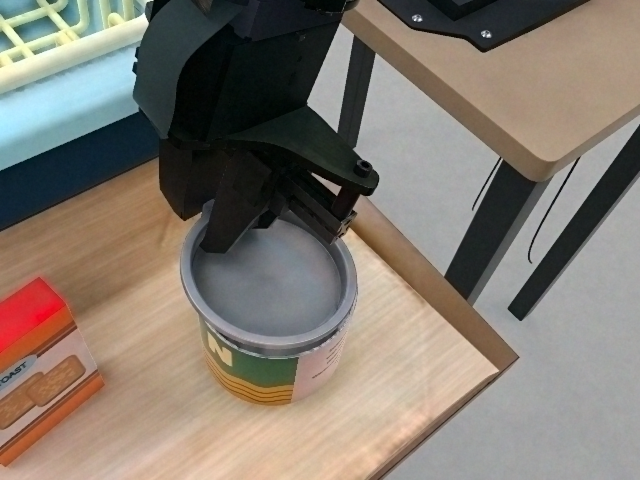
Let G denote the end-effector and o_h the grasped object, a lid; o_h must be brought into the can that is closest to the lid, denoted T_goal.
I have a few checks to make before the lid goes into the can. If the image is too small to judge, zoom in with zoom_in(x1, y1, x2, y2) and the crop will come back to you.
zoom_in(70, 130, 390, 450)
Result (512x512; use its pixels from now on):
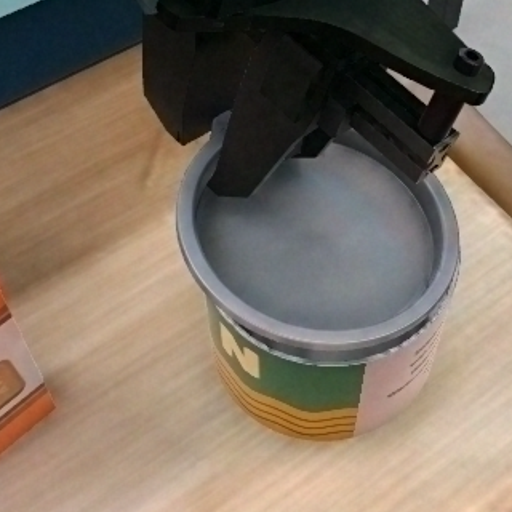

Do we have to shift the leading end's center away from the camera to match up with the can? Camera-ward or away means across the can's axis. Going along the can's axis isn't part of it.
yes

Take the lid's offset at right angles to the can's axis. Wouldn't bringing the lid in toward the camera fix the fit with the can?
No

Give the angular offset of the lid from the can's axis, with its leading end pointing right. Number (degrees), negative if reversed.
-9

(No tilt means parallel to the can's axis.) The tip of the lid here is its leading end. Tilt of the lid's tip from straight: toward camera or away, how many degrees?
Toward, 4°

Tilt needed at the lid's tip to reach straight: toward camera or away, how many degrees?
Away, 4°
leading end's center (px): (315, 237)
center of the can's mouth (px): (331, 245)
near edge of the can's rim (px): (323, 361)
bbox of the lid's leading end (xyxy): [192, 142, 432, 346]
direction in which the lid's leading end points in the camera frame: [-0.26, 0.60, 0.76]
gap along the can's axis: 8.0 mm
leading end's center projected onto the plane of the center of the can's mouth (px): (314, 254)
